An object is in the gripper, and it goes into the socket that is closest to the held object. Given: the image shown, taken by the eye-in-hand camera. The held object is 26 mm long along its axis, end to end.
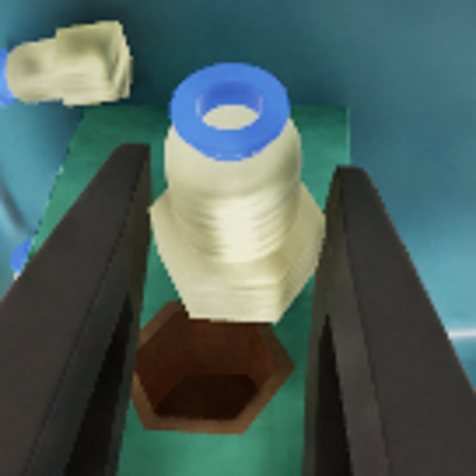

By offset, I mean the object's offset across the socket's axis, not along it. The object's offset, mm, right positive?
5.9 mm

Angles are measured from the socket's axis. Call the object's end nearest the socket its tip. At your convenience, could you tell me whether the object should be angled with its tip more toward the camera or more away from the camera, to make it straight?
Toward
